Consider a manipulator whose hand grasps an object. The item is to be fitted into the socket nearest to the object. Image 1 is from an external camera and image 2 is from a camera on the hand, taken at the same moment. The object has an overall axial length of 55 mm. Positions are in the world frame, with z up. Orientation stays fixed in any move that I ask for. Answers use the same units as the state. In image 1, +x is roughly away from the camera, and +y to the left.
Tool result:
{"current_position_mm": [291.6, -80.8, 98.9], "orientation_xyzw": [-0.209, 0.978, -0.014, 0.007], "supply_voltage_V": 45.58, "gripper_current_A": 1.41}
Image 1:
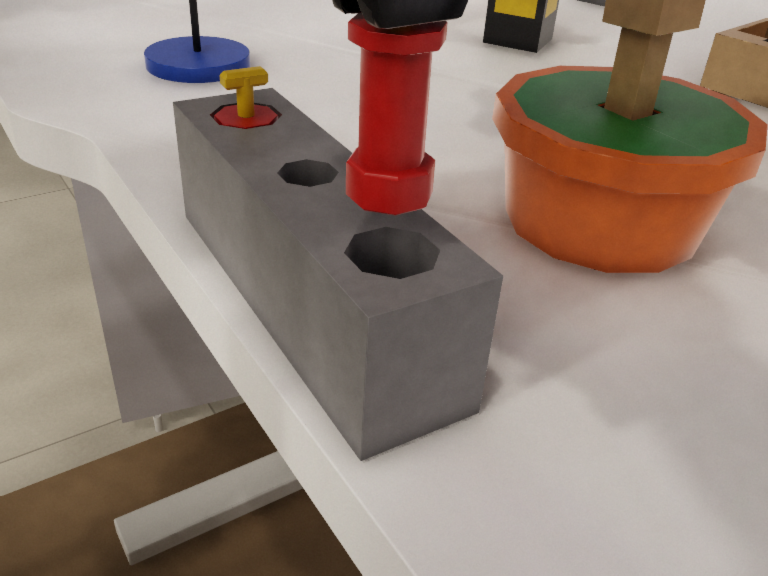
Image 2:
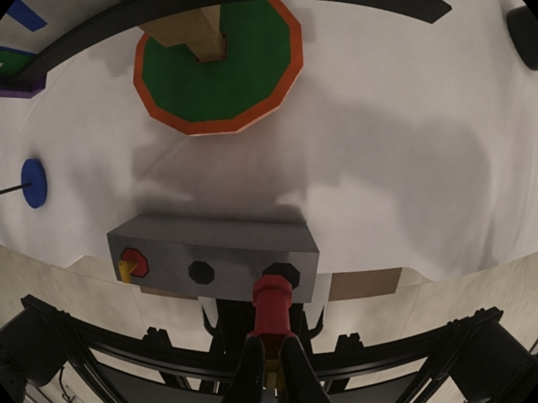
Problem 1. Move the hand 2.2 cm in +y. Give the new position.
[291.6, -58.8, 98.9]
